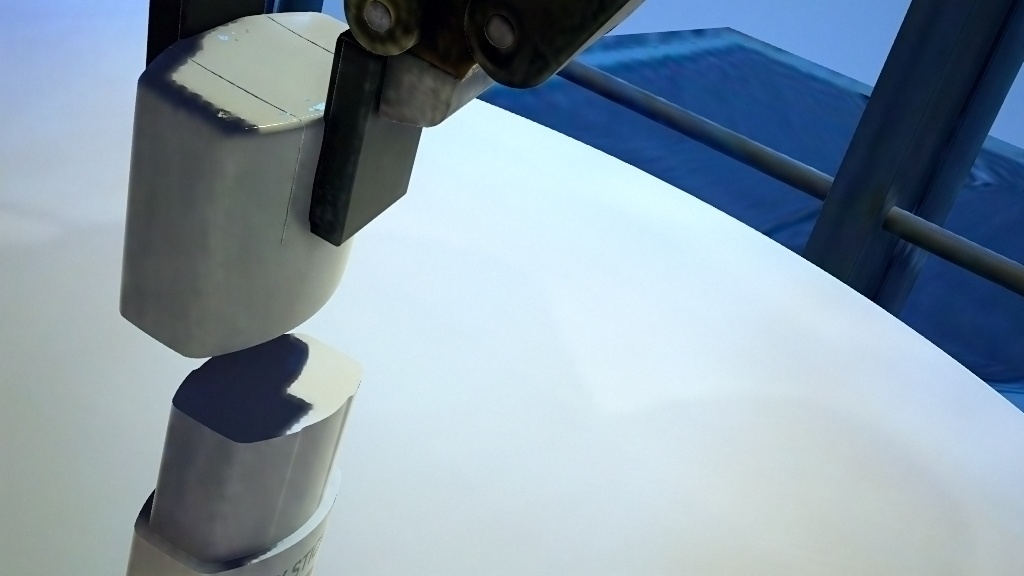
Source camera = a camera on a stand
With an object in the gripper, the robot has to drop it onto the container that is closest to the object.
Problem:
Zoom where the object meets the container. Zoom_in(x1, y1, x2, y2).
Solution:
zoom_in(10, 0, 560, 550)
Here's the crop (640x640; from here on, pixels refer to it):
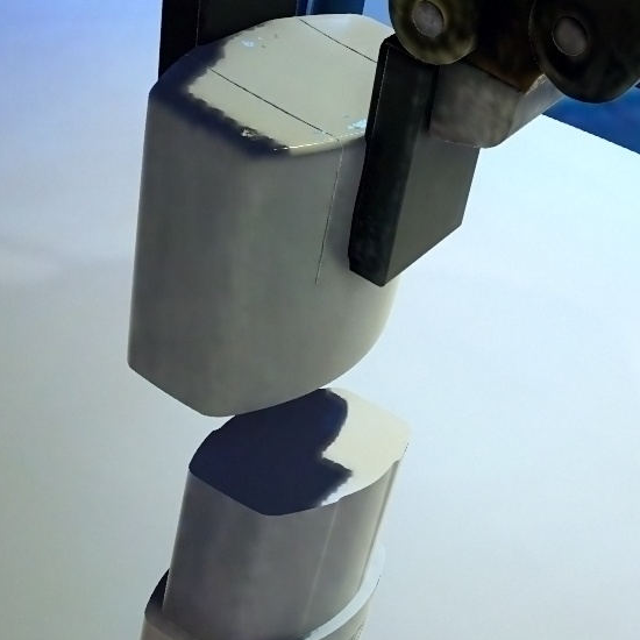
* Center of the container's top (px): [308, 445]
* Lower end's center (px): [269, 326]
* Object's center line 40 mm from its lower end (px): [310, 102]
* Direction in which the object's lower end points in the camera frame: [-0.28, 0.77, 0.57]
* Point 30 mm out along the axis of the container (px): [350, 278]
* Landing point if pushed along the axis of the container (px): [250, 412]
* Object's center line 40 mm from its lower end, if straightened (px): [324, 85]
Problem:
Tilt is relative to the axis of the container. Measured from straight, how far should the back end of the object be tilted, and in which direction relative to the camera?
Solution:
10°, away from the camera
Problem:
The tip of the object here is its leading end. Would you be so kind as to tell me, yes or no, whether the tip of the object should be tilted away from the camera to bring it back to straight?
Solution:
No
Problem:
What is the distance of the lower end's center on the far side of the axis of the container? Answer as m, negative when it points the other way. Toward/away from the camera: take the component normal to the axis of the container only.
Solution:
0.0060
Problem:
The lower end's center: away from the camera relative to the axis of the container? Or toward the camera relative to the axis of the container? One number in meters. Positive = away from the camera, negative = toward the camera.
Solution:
0.0060
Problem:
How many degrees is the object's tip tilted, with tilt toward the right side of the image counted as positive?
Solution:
2°
